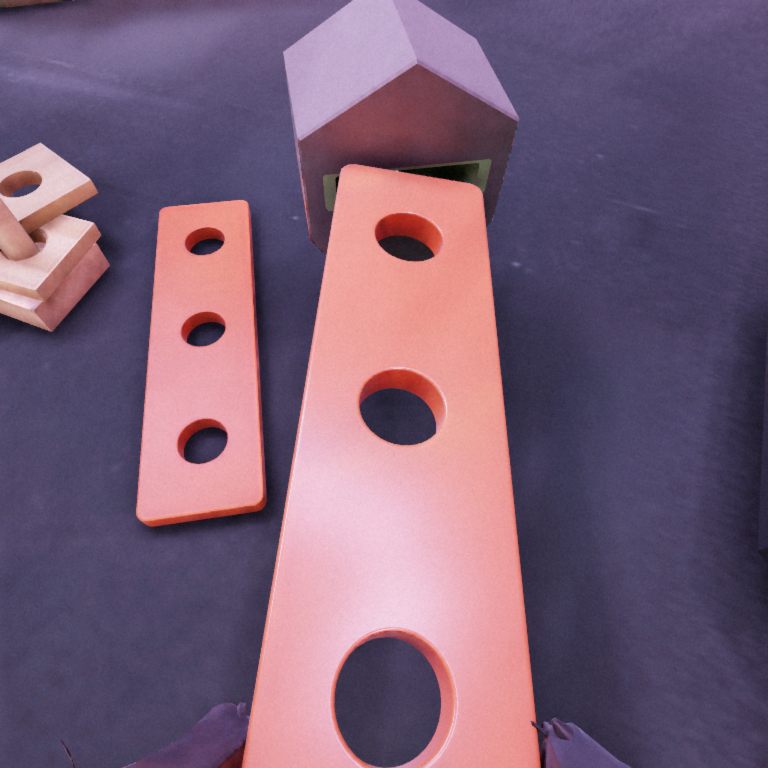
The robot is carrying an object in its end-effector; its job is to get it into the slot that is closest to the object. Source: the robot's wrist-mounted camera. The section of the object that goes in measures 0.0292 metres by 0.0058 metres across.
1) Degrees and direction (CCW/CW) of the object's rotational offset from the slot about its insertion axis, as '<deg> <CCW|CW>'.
7.0 CW
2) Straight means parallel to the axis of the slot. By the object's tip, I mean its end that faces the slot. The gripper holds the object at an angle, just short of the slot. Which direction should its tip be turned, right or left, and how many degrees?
Left, 12.3 degrees
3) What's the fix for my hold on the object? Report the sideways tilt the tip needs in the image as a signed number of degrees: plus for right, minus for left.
-12.3°
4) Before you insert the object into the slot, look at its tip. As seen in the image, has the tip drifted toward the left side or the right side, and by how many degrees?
The right side, 12.3 degrees
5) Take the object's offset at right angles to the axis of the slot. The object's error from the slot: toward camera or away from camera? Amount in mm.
Toward camera, 5 mm.
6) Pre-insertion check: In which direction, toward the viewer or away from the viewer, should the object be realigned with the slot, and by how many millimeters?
Away from the viewer, 5 mm
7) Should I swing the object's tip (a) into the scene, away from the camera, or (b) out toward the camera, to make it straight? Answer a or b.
b
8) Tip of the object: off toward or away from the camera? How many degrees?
Away, 6.1°
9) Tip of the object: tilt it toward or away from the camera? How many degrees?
Toward, 6.1°
